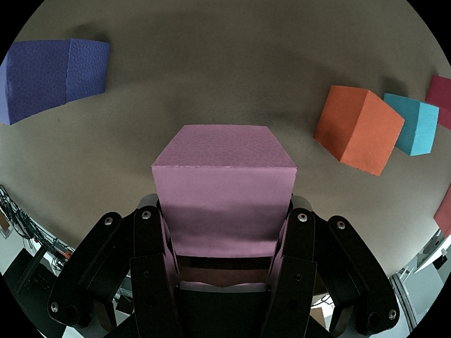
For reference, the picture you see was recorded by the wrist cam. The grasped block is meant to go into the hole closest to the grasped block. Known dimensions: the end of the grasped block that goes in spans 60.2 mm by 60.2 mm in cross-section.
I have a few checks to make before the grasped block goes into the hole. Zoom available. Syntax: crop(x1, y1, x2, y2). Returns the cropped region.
crop(160, 110, 370, 320)
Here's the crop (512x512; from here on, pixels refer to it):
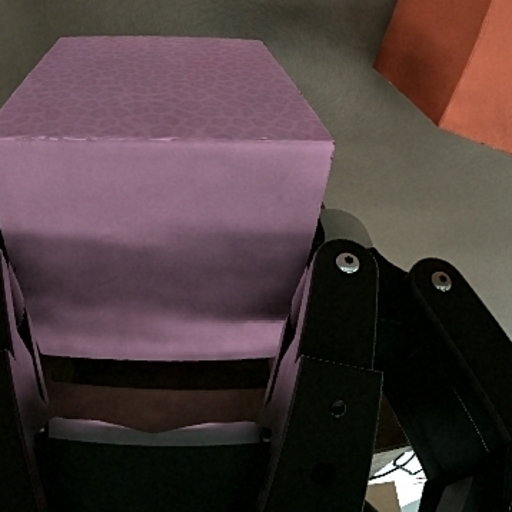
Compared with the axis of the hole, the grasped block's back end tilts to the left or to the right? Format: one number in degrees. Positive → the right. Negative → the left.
1
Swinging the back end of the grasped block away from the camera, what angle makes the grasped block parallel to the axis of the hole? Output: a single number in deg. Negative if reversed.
1
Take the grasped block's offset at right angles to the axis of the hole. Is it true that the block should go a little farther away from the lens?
No
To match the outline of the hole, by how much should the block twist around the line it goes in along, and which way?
Clockwise, 2°.
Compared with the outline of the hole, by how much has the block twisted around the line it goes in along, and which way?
Anticlockwise, 2°.
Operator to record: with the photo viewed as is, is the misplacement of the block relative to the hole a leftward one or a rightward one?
Leftward
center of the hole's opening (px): (175, 298)
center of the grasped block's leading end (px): (159, 277)
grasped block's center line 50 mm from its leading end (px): (161, 128)
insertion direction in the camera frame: [0.01, 0.87, 0.49]
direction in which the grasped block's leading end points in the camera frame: [-0.01, 0.86, 0.51]
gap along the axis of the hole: 2.5 mm
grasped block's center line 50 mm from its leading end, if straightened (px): (157, 126)
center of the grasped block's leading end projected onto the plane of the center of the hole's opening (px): (159, 282)
